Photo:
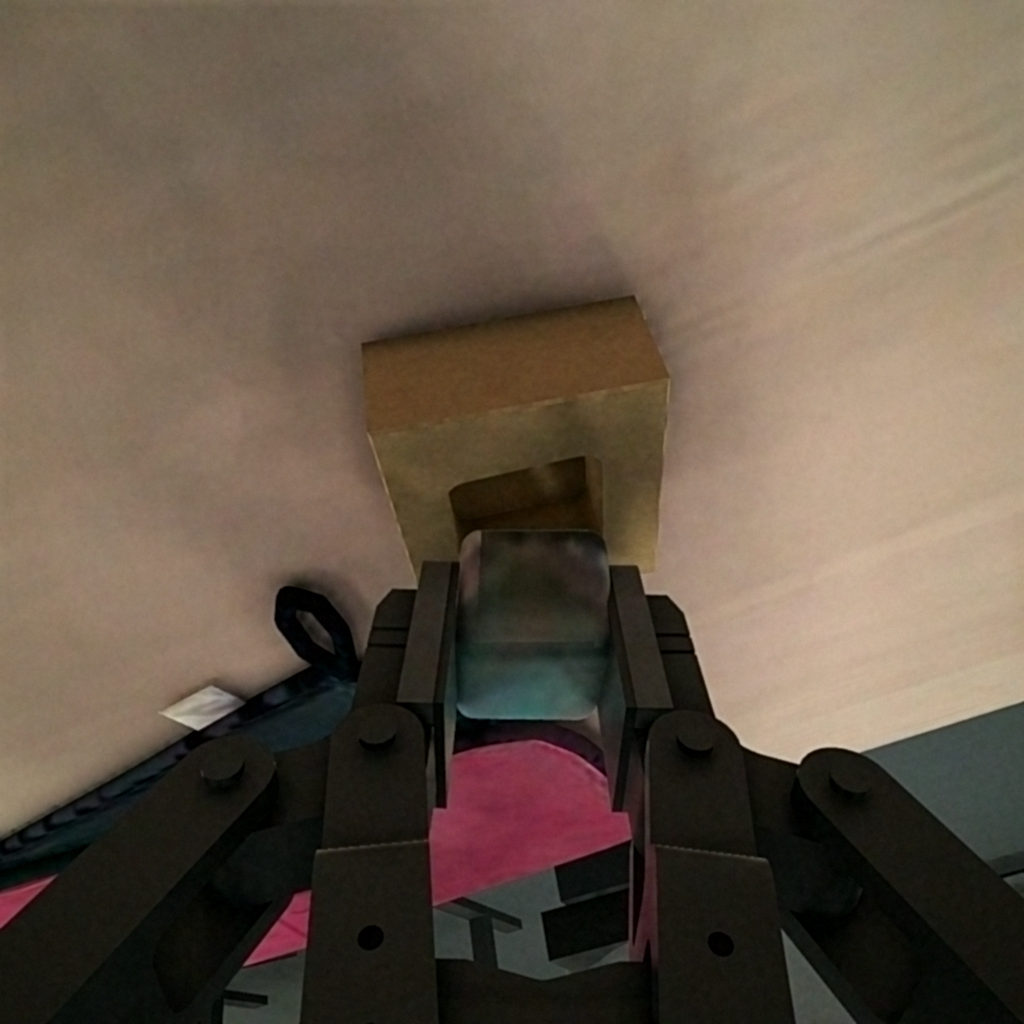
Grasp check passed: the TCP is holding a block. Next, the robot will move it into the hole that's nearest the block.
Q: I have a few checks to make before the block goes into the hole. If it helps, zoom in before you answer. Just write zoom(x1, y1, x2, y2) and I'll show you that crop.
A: zoom(330, 400, 720, 790)
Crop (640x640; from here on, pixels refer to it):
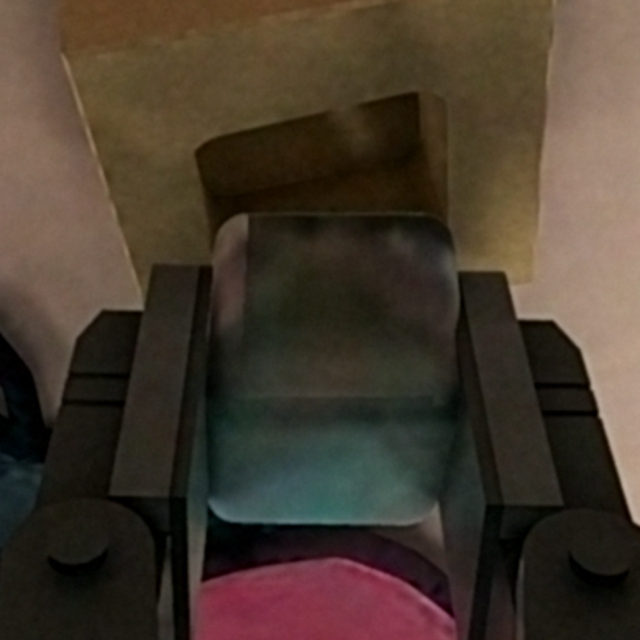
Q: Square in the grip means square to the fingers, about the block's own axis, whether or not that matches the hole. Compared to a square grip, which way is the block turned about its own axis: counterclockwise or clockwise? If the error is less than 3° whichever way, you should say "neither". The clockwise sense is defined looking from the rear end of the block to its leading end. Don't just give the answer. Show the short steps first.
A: Across its leading end, its midline runs from [220, 269] to [435, 277]
Square in the fingers, that would run from [220, 270] to [435, 275]
So it's rolled about 1° clockwise
=> neither
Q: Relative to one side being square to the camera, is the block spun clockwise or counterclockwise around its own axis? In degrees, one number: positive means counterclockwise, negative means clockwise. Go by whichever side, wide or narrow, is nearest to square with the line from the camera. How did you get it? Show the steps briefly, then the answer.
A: Across its leading end, its midline runs from [220, 269] to [435, 277]
Square to the camera, that would run from [220, 273] to [435, 273]
So it's rolled about 4° clockwise
=> -4
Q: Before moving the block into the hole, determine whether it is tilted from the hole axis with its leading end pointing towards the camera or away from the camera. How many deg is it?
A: Away, 2°
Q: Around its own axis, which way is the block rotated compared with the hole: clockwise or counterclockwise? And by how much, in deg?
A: Clockwise, 8°
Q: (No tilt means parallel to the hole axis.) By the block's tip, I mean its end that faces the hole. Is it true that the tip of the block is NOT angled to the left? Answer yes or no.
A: yes
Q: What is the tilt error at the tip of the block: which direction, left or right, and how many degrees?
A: Right, 10°
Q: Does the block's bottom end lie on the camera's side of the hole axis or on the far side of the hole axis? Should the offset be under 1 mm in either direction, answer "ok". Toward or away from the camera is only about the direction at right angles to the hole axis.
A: Far side
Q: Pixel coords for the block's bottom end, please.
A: [327, 273]
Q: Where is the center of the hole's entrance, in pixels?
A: [325, 199]
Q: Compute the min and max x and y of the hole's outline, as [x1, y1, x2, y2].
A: [180, 85, 448, 297]
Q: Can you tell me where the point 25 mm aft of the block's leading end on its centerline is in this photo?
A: [328, 470]
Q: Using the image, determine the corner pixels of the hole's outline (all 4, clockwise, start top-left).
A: [180, 134], [447, 85], [448, 254], [219, 297]
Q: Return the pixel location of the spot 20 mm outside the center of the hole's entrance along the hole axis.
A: [358, 348]
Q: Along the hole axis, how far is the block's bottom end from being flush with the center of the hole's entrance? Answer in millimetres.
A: 4.6 mm
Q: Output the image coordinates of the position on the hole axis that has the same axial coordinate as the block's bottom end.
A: [332, 230]
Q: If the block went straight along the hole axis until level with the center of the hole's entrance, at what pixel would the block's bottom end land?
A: [321, 241]
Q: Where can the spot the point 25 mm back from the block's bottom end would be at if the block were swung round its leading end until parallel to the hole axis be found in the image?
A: [370, 469]
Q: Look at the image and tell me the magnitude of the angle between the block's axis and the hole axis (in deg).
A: 10°
